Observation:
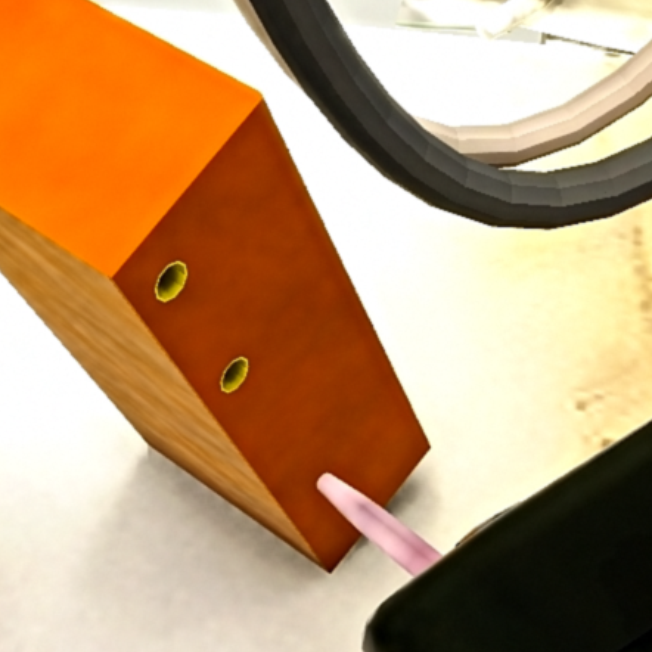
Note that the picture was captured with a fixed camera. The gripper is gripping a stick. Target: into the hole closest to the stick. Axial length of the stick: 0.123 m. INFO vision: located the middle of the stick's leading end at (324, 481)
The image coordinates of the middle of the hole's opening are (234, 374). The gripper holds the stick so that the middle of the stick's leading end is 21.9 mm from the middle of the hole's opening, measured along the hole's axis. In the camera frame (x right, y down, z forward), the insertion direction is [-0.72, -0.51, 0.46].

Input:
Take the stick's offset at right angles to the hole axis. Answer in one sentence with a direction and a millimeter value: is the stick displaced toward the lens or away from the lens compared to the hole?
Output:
It is displaced 2.5 mm toward the lens.
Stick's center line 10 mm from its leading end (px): (373, 521)
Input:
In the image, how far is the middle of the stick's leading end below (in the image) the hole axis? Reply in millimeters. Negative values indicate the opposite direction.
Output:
5.2
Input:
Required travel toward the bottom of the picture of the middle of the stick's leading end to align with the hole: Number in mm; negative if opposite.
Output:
-5.2
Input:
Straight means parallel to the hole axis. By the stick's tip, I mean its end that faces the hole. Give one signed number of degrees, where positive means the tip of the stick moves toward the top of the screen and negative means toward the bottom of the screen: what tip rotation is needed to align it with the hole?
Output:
-4
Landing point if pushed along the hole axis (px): (205, 401)
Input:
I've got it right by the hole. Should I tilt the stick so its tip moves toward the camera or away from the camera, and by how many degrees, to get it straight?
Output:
Tip toward the camera, 9°
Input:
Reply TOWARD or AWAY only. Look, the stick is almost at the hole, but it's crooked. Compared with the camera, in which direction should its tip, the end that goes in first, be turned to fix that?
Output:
TOWARD
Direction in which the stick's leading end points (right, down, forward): [-0.60, -0.53, 0.60]
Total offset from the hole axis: 5.8 mm
